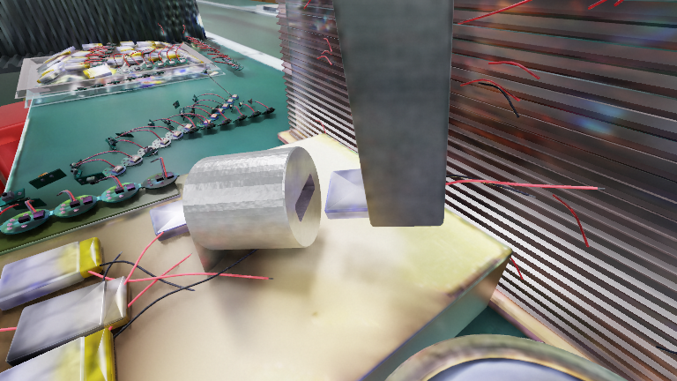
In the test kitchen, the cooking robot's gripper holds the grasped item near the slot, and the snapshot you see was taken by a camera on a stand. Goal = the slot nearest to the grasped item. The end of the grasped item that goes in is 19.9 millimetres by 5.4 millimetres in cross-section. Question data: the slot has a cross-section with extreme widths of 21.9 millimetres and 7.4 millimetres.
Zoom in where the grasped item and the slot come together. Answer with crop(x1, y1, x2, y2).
crop(230, 40, 520, 330)
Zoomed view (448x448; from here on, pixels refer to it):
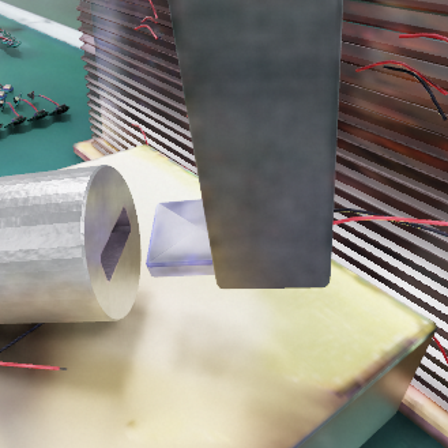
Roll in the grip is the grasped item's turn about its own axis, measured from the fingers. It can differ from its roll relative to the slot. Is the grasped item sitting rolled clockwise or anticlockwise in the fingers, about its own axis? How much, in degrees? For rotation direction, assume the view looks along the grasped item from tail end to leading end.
anticlockwise, 15 deg
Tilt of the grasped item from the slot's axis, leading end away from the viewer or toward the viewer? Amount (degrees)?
0 deg
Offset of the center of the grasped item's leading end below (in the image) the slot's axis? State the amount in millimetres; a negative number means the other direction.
-0.2
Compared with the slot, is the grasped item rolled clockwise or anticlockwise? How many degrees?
anticlockwise, 16 deg
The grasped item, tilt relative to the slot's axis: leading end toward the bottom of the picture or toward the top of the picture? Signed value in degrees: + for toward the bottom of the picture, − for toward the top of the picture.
0
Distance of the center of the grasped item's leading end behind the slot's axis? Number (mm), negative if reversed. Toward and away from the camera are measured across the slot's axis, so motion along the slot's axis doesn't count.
2.7
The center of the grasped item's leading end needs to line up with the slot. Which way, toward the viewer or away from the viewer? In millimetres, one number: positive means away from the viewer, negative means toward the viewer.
-2.7
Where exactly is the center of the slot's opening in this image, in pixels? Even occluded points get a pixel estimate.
(117, 242)
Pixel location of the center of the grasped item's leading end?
(153, 238)
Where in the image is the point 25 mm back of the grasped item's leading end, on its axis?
(259, 231)
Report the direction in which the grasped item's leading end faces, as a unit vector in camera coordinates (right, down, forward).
[-0.96, 0.06, 0.26]
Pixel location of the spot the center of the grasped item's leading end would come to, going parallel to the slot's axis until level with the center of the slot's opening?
(120, 240)
